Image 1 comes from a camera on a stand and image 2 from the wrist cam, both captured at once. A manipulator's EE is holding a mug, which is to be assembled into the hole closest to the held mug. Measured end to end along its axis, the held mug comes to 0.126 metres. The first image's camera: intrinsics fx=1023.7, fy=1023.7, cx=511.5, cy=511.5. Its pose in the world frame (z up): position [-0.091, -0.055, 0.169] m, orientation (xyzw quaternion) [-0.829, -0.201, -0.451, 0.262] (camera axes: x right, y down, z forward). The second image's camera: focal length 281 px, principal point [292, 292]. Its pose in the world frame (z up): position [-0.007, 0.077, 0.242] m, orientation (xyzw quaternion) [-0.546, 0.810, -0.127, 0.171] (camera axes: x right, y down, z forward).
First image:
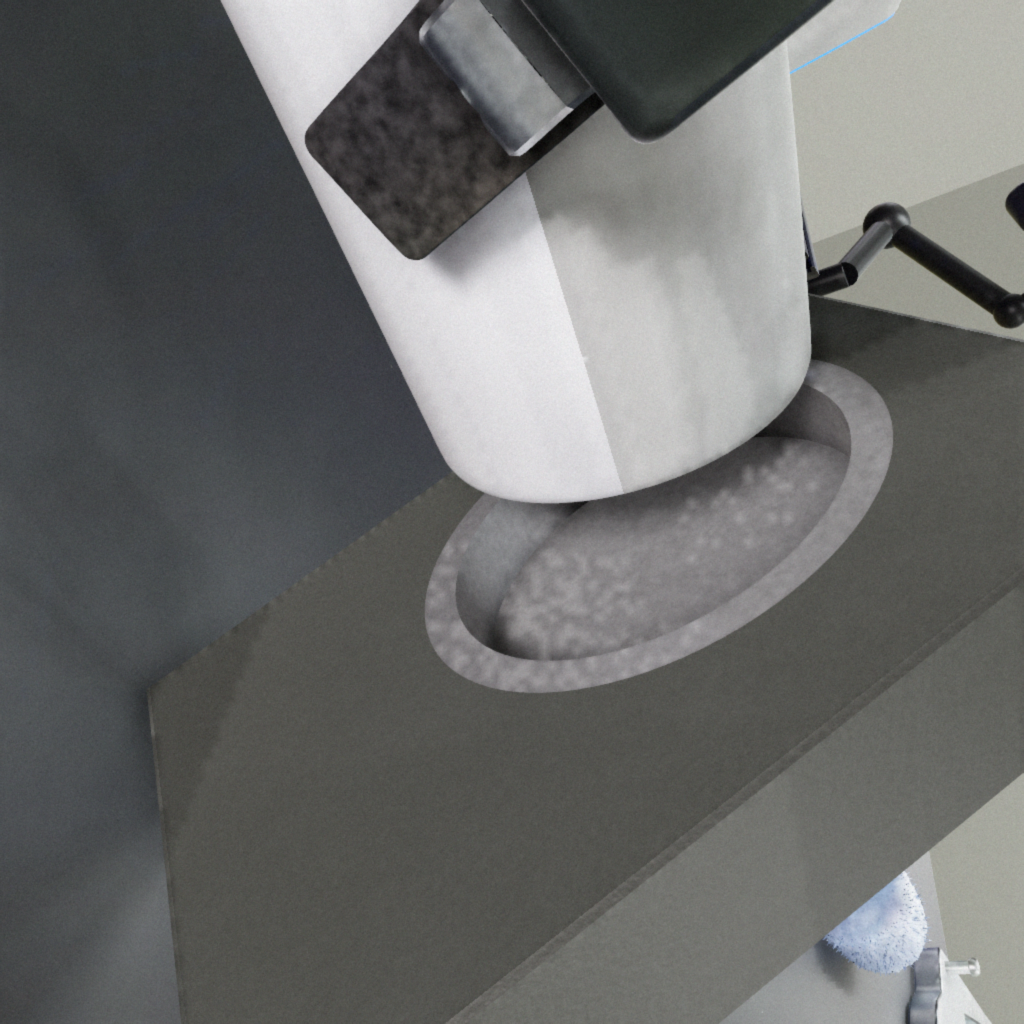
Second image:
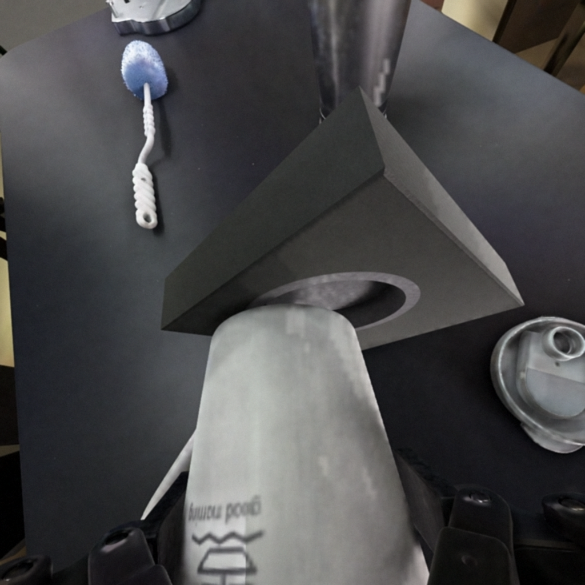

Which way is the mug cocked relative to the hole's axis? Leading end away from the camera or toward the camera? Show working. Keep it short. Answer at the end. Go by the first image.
If it were straight, the mug would be seen about 65° from end-on
It's seen about 61° from end-on
Its tail end leans 65 - 61 = 4° toward the camera, so its leading end points away from the camera
So: Away

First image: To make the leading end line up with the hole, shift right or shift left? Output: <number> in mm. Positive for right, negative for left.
-6.5

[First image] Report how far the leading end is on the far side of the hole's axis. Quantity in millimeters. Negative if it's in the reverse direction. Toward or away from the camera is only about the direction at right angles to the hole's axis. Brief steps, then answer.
The first image: leading end at [620, 393], hole at [639, 504]
The second image: leading end at [284, 339], hole at [330, 313]
Let g be the gap along the axis, d the offset away from the first image's camera, and s the offset to the right in the first image
s ≈ 6.5 mm
In the first image it looks 20.5 mm out along the axis: 0.86 g + 0.52 d - 0.01 s = 20.5
In the second image it looks -25.0 mm across the axis (right is positive): -0.94 d - 0.35 s = -25.0
Solving: g = 9.3 mm, d = 24.2 mm
So: 24.2

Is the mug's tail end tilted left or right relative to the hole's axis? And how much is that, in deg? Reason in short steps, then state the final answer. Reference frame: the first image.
Leading end at [620, 393]
30 mm back along its center line: [579, 250]
If it were straight, that would be at [549, 259]
The difference has a component of 29.7 px right
At about 5.71 px/mm, that's 29.7 / 5.71 = 5.2 mm
Its tail end leans asin(5.2 / 30) = 10° that way, so its leading end points left
So: Right, 10 degrees
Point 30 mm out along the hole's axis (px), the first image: [563, 366]
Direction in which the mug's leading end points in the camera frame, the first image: [0.30, 0.77, 0.56]
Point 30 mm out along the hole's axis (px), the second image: [340, 374]
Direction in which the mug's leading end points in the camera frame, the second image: [-0.08, -0.81, 0.57]
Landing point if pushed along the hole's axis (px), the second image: [283, 322]
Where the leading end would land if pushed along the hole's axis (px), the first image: [640, 431]

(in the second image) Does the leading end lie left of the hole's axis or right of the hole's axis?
Left
